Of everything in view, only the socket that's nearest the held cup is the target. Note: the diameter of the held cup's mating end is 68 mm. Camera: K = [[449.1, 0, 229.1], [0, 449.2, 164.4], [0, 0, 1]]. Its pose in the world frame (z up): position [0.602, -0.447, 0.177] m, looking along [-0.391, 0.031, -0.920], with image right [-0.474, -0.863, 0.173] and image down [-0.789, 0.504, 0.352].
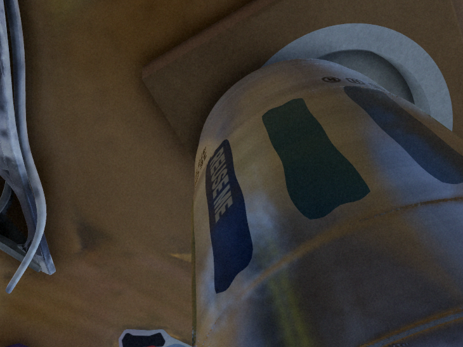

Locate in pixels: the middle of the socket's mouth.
(343, 147)
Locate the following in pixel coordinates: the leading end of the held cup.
(292, 149)
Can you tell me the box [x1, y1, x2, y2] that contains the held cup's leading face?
[197, 56, 383, 222]
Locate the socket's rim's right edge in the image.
(430, 142)
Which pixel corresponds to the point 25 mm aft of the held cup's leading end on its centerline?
(312, 190)
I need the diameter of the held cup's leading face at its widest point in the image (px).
192
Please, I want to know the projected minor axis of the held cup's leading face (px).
159
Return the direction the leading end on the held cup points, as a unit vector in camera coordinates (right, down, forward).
[-0.13, -0.53, 0.84]
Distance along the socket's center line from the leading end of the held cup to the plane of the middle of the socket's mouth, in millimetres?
7.2 mm
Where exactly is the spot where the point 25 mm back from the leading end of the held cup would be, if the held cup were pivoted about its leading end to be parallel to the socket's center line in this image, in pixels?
(317, 176)
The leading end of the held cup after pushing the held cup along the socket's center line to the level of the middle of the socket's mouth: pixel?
(286, 142)
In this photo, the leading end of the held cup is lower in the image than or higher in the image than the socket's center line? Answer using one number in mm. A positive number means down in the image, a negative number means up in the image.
-3.3
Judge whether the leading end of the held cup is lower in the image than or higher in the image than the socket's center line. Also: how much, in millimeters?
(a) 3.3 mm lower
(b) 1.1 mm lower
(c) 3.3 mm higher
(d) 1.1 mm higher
c
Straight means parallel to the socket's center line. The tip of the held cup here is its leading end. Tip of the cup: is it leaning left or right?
Right.
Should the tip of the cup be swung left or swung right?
It should be swung left.
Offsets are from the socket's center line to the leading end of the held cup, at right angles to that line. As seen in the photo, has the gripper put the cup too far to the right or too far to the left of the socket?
It has put it too far to the left.
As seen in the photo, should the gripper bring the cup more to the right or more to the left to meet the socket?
It should bring it more to the right.
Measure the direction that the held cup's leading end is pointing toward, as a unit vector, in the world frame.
[0.15, -0.13, -0.98]
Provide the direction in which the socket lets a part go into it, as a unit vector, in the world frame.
[0.00, 0.00, -1.00]
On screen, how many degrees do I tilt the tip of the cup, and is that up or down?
11°, down
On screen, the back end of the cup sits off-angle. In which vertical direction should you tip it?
Up
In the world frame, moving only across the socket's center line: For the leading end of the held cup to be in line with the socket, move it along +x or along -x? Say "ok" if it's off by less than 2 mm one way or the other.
-x
